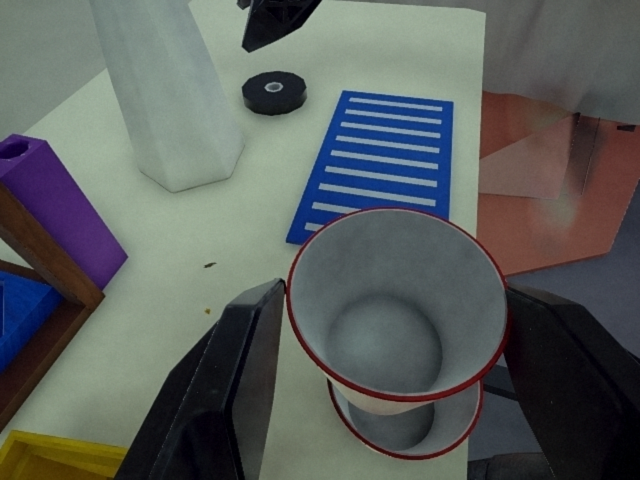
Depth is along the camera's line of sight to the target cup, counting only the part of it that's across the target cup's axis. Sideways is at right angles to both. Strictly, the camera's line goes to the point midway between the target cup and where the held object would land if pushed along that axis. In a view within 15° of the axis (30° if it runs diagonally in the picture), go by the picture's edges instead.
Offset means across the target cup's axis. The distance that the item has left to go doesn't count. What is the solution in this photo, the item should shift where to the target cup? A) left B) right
B
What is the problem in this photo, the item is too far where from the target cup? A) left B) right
A
